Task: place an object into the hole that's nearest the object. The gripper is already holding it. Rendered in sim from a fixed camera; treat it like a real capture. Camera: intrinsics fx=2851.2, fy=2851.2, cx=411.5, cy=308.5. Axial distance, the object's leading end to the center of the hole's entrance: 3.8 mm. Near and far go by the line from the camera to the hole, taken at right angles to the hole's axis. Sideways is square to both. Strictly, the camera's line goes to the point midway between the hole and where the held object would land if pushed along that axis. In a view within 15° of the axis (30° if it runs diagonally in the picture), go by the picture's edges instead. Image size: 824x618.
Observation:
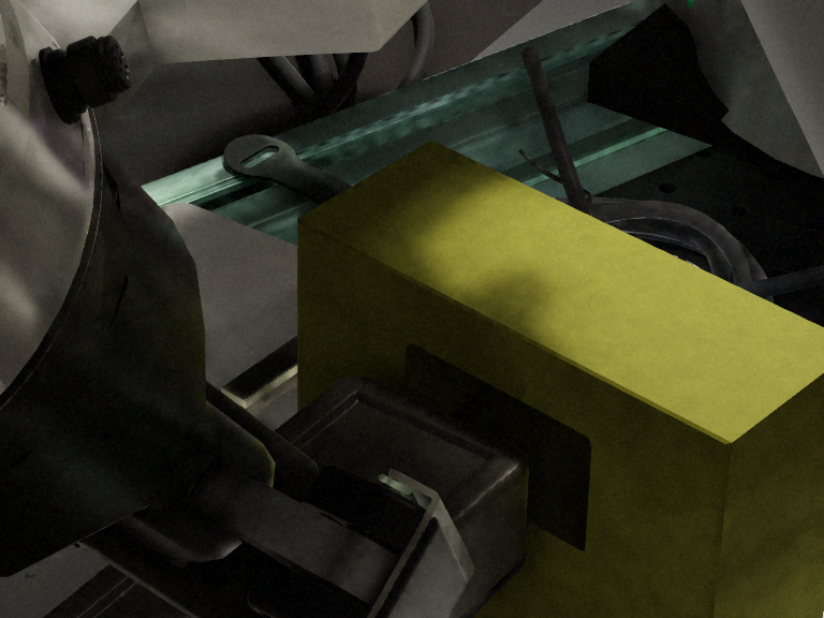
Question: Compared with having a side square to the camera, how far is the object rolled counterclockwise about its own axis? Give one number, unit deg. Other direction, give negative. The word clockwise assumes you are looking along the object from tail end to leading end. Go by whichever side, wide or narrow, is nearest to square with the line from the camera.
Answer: 35

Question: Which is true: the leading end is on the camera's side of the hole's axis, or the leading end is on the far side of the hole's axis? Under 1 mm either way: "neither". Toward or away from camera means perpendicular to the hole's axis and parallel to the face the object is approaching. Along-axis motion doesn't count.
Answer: far side

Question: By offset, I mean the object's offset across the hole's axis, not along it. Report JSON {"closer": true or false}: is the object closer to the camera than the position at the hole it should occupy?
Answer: {"closer": false}

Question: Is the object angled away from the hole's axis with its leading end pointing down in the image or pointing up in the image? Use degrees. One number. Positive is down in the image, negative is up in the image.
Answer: -5

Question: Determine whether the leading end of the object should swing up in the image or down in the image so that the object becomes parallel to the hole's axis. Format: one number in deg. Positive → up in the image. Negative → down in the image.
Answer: -5

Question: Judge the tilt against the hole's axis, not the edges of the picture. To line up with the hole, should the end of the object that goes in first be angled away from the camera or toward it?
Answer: toward

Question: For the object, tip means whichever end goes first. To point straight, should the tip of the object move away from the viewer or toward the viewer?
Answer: toward

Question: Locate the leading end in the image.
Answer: (443, 458)

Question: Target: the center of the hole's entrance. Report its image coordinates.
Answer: (493, 444)

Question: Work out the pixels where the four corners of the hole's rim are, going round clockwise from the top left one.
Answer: (403, 338), (592, 439), (584, 552), (400, 449)

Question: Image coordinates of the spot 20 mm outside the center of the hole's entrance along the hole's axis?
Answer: (431, 487)

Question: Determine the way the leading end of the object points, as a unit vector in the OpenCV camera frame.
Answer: [0.59, -0.48, 0.65]

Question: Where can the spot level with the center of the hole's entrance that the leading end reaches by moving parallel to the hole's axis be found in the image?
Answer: (454, 450)

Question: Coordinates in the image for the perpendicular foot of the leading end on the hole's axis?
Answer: (481, 452)
